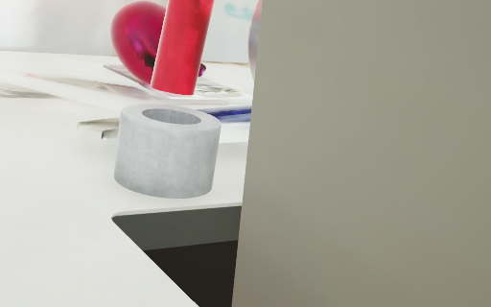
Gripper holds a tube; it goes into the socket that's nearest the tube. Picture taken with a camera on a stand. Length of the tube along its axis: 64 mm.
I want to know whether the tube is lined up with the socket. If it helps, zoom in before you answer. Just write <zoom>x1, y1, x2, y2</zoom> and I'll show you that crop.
<zoom>100, 10, 280, 190</zoom>
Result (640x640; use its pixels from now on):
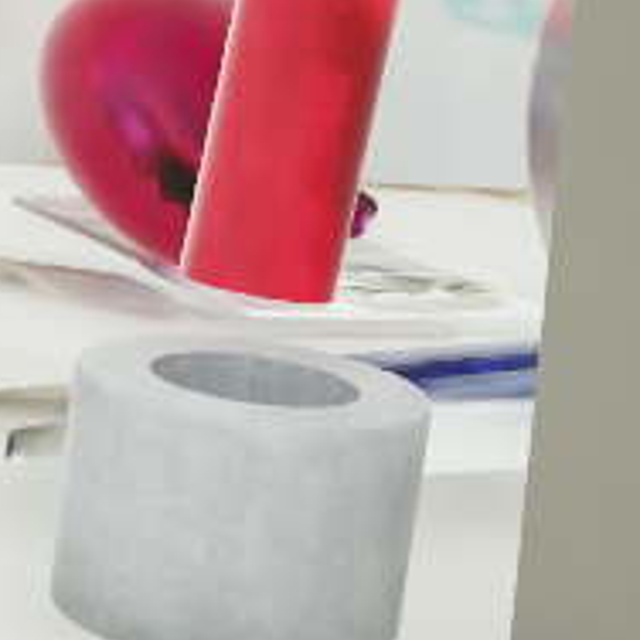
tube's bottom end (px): (254, 292)
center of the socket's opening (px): (255, 379)
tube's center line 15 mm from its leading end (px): (299, 123)
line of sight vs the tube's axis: 82°
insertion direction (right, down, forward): [-0.16, 0.95, 0.27]
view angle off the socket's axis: 76°

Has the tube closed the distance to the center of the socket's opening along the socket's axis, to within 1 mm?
no
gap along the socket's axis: 7 mm
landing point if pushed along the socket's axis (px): (244, 369)
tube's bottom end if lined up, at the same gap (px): (266, 301)

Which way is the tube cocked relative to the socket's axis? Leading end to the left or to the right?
left

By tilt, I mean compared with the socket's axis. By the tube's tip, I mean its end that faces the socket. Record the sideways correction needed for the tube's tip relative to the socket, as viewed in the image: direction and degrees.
Right, 7°

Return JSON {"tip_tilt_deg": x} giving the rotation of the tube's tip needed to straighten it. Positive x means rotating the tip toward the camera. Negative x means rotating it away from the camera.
{"tip_tilt_deg": -4}

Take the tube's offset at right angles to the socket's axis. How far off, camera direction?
3 mm too far from the camera.
